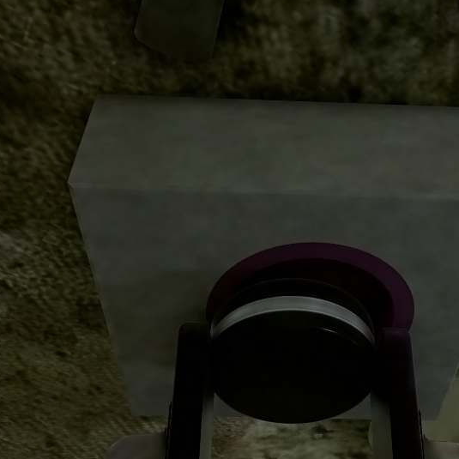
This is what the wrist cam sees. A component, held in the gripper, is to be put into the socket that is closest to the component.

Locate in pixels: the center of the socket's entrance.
(310, 319)

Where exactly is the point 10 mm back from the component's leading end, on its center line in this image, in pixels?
(292, 366)

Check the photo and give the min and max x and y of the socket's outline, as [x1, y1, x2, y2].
[225, 258, 394, 368]

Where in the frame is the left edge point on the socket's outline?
(226, 320)

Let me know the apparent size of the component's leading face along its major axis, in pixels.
162 px

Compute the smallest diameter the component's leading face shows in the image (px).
104 px

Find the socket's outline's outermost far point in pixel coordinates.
(310, 369)

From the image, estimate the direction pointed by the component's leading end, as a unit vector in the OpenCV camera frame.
[0.00, -0.77, 0.64]

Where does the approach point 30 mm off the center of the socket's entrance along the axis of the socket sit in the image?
(313, 423)

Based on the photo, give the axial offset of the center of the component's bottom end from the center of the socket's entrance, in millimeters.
2 mm

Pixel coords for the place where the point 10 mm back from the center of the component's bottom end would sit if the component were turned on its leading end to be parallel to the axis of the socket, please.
(292, 366)

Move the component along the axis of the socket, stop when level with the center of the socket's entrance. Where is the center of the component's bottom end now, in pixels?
(292, 326)

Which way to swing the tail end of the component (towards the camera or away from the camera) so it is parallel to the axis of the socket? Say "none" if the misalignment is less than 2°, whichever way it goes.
none

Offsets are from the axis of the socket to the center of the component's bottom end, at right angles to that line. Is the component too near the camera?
No

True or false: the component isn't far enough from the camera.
False

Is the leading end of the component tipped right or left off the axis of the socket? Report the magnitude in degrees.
Right, 1°
